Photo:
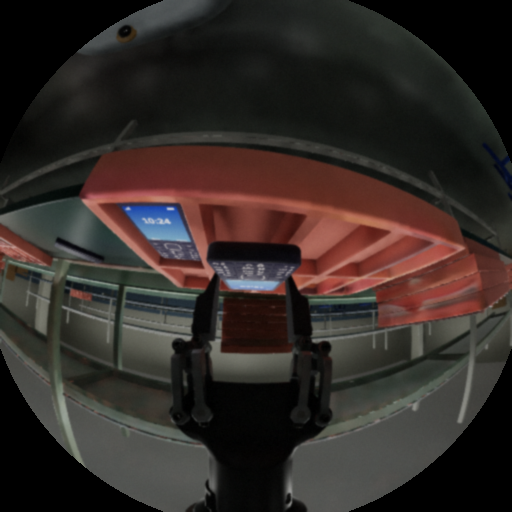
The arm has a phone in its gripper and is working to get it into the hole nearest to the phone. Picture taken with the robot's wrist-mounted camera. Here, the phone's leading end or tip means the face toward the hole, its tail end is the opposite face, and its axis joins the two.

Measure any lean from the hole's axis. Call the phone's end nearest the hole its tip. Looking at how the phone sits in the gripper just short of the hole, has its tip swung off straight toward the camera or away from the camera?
Its tip has swung 3° toward the camera.

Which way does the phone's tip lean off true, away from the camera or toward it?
Toward

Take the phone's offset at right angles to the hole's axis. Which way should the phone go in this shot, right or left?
It should go left.

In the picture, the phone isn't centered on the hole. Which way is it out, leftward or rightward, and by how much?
Rightward, 8.4 mm

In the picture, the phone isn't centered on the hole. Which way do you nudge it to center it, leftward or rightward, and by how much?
Leftward, 8.4 mm
